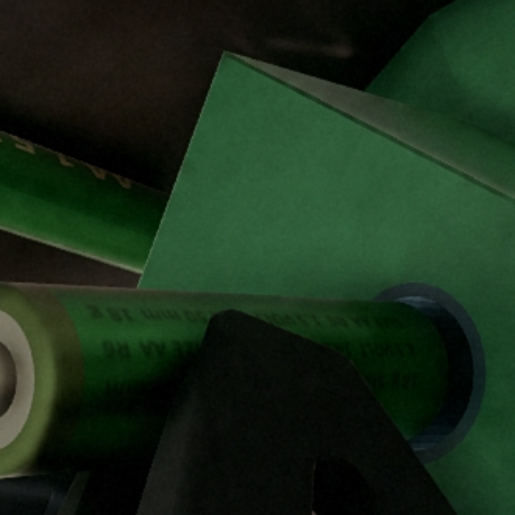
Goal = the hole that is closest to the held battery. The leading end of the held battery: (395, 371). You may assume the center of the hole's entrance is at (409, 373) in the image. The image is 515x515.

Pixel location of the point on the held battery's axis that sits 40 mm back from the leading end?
(85, 377)
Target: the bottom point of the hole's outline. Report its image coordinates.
(407, 450)
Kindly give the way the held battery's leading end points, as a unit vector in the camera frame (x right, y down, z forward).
[0.61, 0.04, 0.79]
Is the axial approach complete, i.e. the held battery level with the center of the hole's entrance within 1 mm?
Yes
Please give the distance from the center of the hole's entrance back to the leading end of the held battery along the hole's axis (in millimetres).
0 mm
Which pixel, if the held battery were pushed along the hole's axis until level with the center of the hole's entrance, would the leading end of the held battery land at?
(397, 371)
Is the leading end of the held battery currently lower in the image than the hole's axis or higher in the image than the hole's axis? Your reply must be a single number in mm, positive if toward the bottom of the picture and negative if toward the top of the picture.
0
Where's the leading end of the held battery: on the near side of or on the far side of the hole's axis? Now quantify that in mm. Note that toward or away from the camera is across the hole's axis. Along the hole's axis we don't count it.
Far side, 2 mm
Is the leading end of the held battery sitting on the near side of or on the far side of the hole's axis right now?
Far side
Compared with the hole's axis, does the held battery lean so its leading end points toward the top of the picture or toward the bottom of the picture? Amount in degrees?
Up, 2°
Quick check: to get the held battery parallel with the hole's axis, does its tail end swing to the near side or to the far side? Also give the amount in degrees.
Far side, 1°
